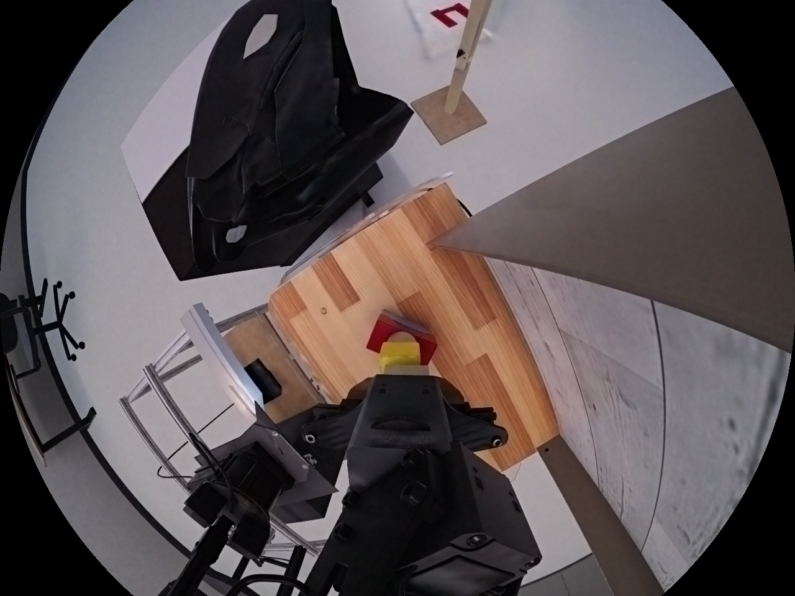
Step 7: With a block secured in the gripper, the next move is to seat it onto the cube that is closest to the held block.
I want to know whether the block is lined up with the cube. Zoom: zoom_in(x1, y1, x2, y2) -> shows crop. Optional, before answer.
zoom_in(340, 330, 450, 440)
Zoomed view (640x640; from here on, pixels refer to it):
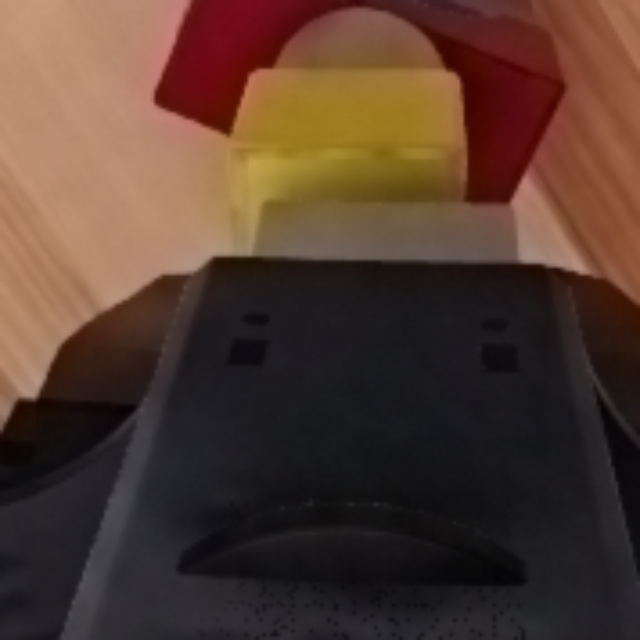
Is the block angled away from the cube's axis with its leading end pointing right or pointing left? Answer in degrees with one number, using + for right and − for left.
-1
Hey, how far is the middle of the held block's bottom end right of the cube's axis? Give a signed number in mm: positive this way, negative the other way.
5.2
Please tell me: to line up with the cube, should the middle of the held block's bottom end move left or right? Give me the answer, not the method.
Left
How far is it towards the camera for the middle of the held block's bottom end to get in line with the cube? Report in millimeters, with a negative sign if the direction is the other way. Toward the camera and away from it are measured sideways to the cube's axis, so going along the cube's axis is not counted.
3.1
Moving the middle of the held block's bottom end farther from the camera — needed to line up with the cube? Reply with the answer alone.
No
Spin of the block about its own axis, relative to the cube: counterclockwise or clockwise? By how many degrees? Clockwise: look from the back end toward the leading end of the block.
0 deg
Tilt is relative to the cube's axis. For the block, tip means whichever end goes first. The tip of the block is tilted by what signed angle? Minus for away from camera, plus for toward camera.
+11°
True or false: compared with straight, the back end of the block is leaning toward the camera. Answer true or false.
false
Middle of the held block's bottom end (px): [386, 299]
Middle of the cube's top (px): [345, 262]
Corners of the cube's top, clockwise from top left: [229, 147], [463, 153], [454, 368], [232, 362]
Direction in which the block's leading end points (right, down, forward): [0.05, -0.36, 0.93]
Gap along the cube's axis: 3.4 mm
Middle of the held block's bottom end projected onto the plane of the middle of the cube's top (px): [386, 287]
